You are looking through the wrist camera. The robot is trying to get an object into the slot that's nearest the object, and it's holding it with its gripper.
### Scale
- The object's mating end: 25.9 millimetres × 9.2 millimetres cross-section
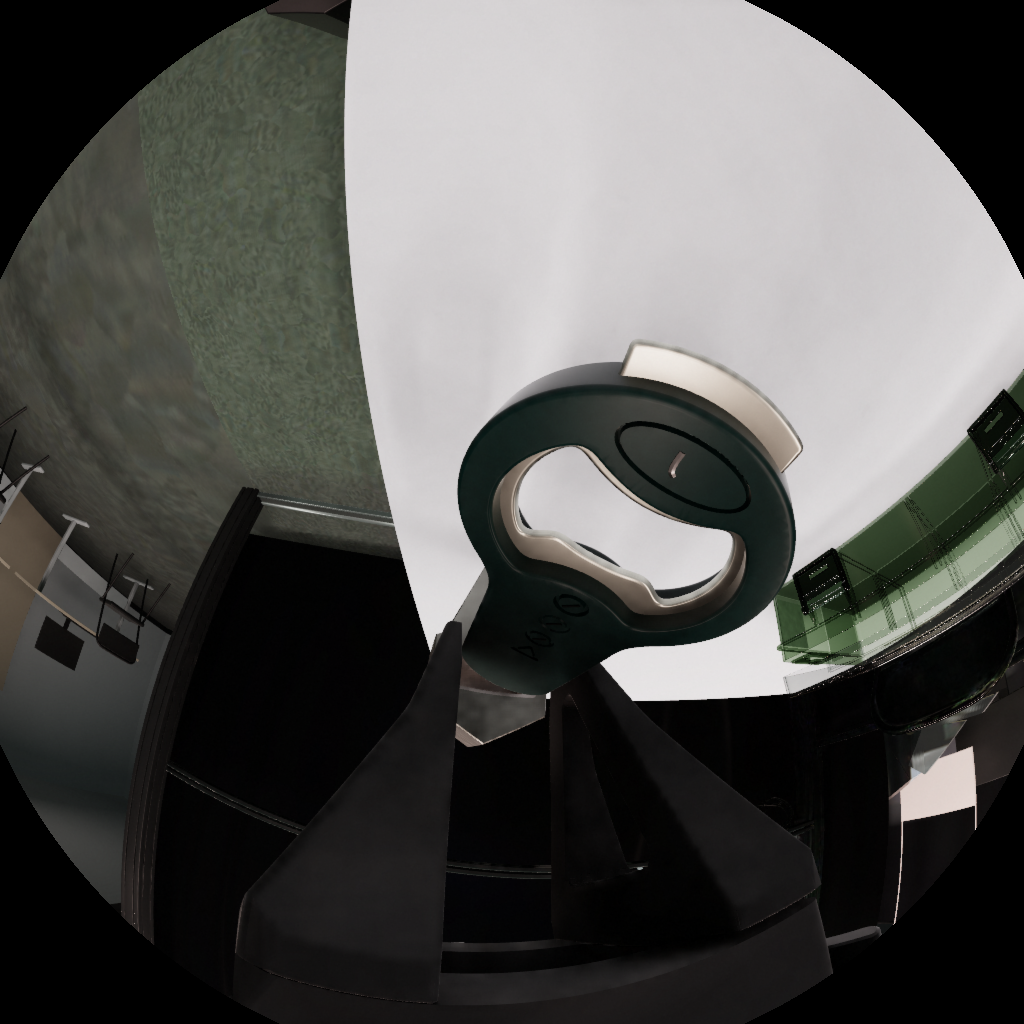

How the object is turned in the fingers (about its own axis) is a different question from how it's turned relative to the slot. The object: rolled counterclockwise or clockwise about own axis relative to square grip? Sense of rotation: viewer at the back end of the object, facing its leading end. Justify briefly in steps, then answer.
Across its leading end, its midline runs from (481, 661) to (518, 680)
Square in the fingers, that would run from (479, 668) to (519, 673)
So it's rolled about 21° clockwise
So: Clockwise

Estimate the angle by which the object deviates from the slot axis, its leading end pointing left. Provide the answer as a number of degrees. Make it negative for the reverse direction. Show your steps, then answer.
Leading end at (499, 671)
50 mm back along its center line: (563, 603)
If it were straight, that would be at (567, 607)
The difference has a component of 3.1 px left
At about 5.15 px/mm, that's 3.1 / 5.15 = 0.6 mm
Its back end leans asin(0.6 / 50) = 1° that way, so its leading end points right
So: -1

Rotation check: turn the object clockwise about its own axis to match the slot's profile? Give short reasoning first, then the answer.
Across its leading end, its midline runs from (481, 661) to (518, 680)
Matched to the slot, that would run from (479, 668) to (519, 674)
So it's rolled about 20° clockwise
So: No

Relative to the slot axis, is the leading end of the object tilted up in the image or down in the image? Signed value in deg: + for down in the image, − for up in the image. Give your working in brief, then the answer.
Leading end at (499, 671)
50 mm back along its center line: (563, 603)
If it were straight, that would be at (567, 607)
The difference has a component of 4.3 px up in the image
At about 5.08 px/mm, that's 4.3 / 5.08 = 0.8 mm
Its back end leans asin(0.8 / 50) = 1° that way, so its leading end points down in the image
So: +1
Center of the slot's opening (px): (490, 676)
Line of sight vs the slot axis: 18°
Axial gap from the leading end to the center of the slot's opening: 15.0 mm
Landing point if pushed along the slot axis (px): (488, 681)
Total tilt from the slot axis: 1°
